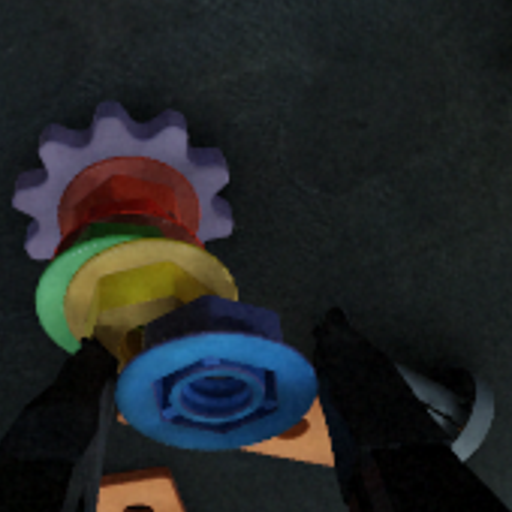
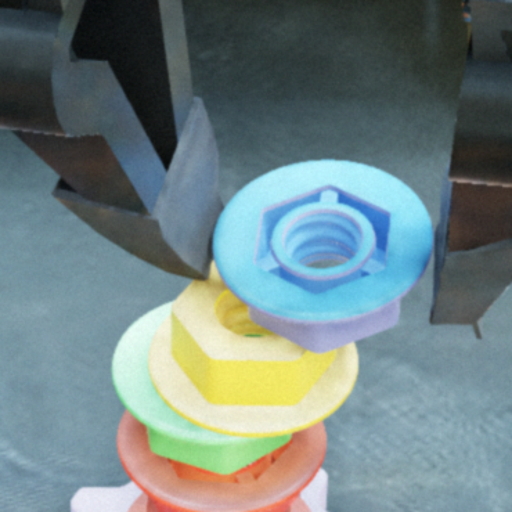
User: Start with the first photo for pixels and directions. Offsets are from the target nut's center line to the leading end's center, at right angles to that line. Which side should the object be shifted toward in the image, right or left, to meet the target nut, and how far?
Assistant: Left, 11.1 mm
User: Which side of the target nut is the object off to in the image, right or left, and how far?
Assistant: Right, 11.1 mm
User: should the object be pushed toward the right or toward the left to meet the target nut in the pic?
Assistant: toward the left
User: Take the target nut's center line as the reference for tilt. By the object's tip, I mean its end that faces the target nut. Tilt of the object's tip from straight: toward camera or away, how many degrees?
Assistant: Toward, 6°
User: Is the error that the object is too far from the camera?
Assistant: No
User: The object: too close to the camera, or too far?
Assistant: Too close
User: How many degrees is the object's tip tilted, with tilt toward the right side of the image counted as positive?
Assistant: 4°
